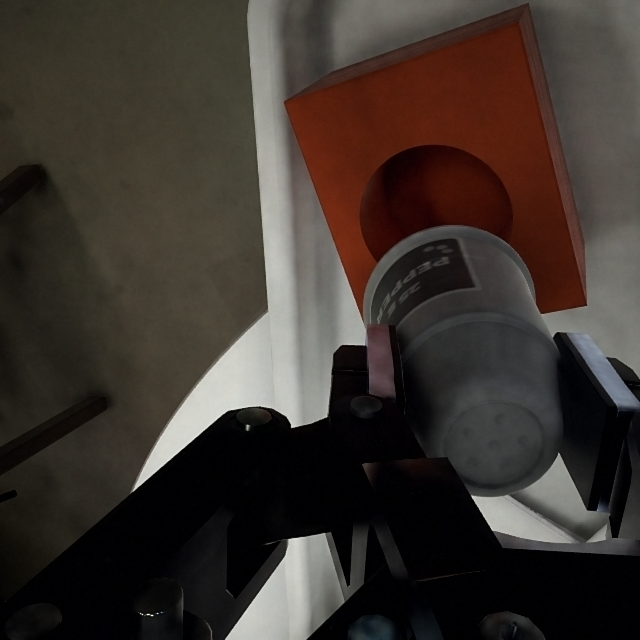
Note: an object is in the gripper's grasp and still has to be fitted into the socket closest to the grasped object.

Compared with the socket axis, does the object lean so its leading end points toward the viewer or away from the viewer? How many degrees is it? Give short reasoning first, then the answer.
Leading end at (447, 306)
50 mm back along its center line: (476, 391)
If it were straight, that would be at (416, 405)
The difference has a component of 30.6 px toward the viewer
At about 3.85 px/mm, that's 30.6 / 3.85 = 7.9 mm
Its tail end leans asin(7.9 / 50) = 9° that way, so its leading end points away from the viewer
Answer: 9° away
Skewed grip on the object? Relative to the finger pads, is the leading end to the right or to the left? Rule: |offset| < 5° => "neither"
neither
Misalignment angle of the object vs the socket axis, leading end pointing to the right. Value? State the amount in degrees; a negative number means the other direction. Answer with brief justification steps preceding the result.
Leading end at (447, 306)
50 mm back along its center line: (476, 391)
If it were straight, that would be at (416, 405)
The difference has a component of 50.0 px to the right
At about 4.69 px/mm, that's 50.0 / 4.69 = 10.7 mm
Its tail end leans asin(10.7 / 50) = 12° that way, so its leading end points to the left
Answer: -12
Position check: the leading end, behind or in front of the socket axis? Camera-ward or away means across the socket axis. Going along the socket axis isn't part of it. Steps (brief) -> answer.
Leading end at (447, 306), socket at (434, 220)
Gap along the axis ≈ 35.9 mm
Pushed straight in, it lands at (463, 257)
Its miss has a component of 23.9 px away from the viewer
Scale that way ≈ 2.98 px/mm
Offset = 23.9 / 2.98 = 8.0 mm
Answer: behind
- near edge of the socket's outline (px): (460, 149)
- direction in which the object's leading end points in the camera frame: [0.04, -0.38, 0.92]
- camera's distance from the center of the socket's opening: 23.9 cm
